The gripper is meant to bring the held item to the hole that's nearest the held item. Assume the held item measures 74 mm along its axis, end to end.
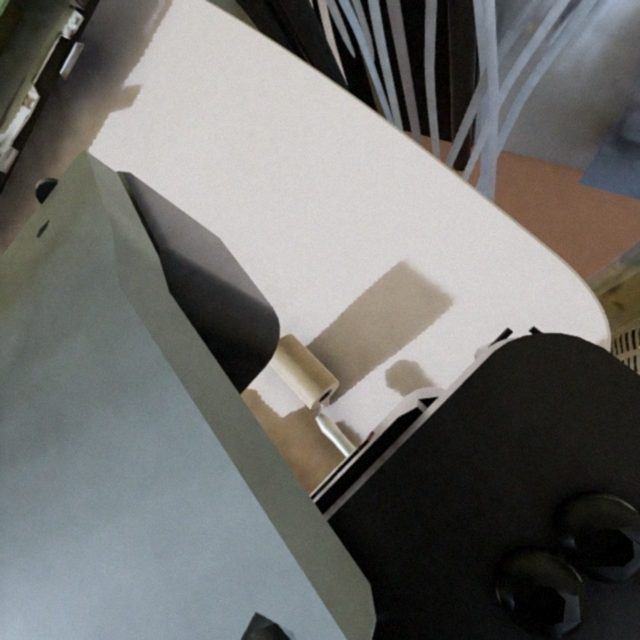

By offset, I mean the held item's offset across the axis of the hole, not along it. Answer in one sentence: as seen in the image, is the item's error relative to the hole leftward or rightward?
Its error is leftward.
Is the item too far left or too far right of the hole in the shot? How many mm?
Left, 6.7 mm
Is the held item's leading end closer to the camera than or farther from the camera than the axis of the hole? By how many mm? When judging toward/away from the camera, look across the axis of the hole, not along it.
Farther, 5.2 mm
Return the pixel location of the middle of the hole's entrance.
(325, 395)
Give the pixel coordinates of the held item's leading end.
(318, 416)
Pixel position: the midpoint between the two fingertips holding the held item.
(419, 520)
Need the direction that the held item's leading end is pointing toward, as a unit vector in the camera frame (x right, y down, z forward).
[-0.66, -0.65, 0.36]
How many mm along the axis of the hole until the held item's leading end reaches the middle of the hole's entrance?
2.5 mm
